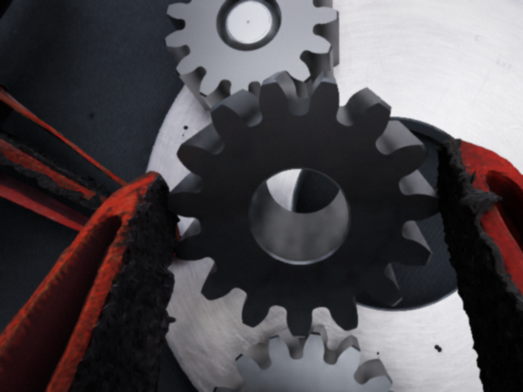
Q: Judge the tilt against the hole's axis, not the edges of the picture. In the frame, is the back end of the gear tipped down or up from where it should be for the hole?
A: down

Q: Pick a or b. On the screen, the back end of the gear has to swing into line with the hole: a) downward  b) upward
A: b

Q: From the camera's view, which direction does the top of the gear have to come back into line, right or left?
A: Left

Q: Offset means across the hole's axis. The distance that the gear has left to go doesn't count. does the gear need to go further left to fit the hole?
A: no

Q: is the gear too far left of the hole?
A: yes

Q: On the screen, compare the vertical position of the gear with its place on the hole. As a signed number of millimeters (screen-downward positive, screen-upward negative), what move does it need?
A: +2.0 mm

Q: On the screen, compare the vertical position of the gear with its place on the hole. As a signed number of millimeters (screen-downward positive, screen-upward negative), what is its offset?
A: -2.0 mm

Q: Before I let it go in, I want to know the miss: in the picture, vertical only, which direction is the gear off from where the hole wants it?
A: Up
